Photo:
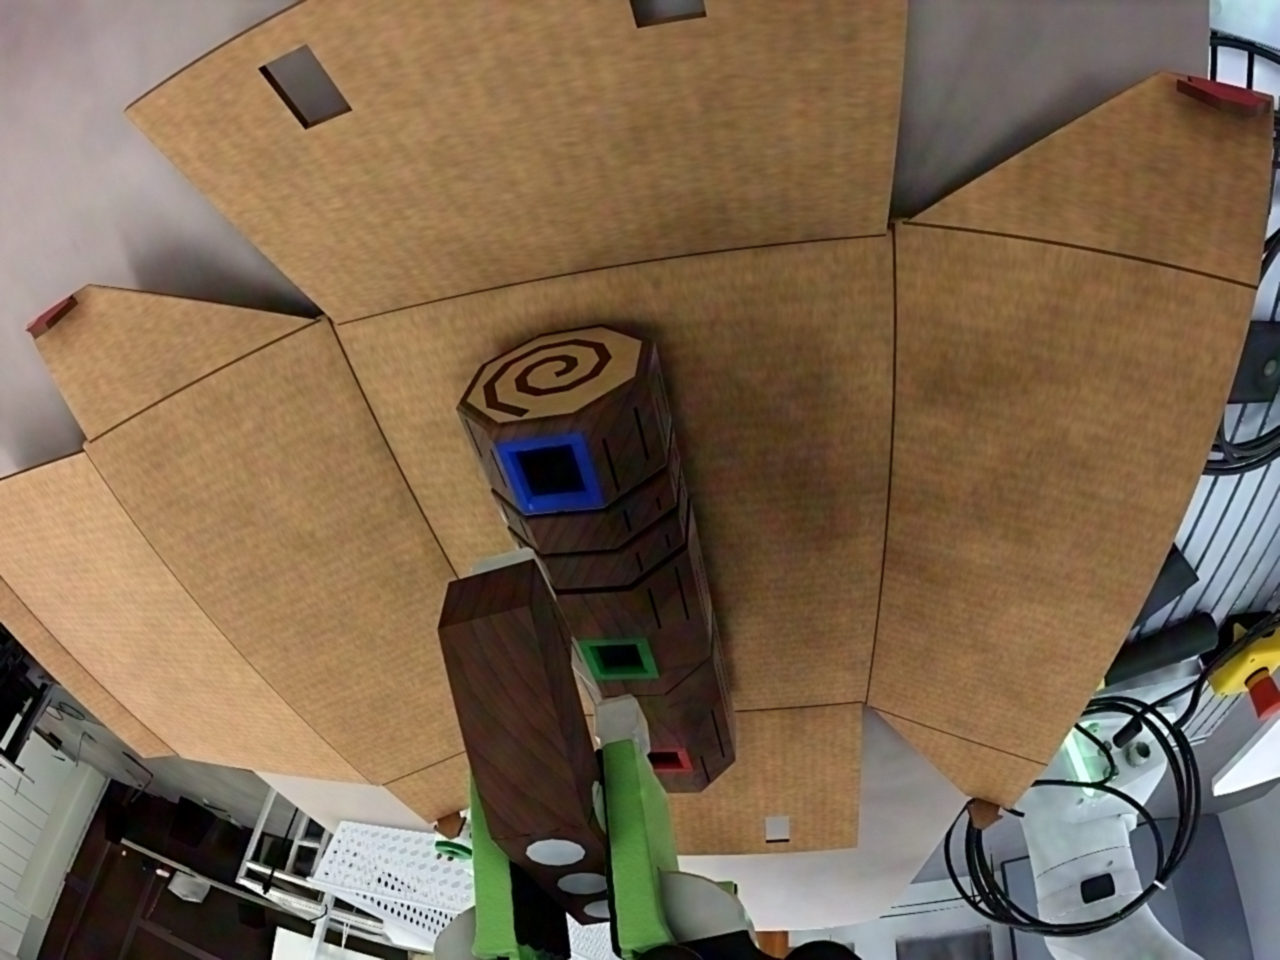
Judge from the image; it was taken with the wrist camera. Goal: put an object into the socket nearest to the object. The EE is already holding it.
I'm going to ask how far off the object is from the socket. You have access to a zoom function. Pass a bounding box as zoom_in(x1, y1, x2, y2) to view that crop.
zoom_in(520, 610, 720, 810)
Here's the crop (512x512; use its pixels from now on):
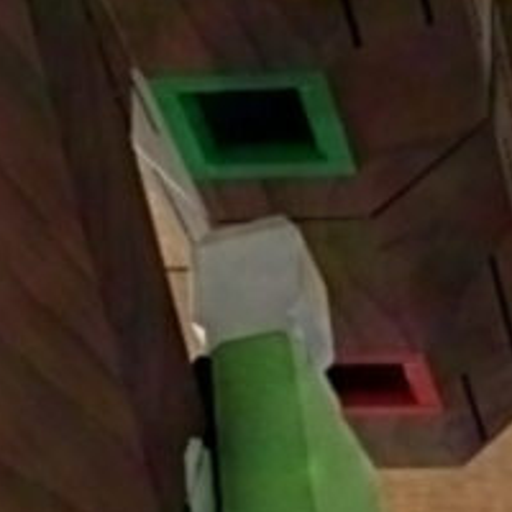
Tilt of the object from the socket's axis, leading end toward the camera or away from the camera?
away
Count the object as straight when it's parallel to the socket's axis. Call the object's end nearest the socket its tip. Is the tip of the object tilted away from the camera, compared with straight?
Yes
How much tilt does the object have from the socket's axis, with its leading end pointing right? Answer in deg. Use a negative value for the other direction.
-9
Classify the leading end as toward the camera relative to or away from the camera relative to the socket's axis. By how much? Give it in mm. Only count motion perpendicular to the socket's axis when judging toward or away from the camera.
toward, 3.9 mm
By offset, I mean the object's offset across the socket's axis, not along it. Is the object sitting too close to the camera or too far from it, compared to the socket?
Too close
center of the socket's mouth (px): (253, 127)
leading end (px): (256, 245)
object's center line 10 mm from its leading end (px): (261, 316)
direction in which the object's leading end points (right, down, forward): [-0.08, -0.49, 0.87]
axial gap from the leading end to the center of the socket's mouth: 18.3 mm
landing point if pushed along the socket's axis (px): (273, 111)
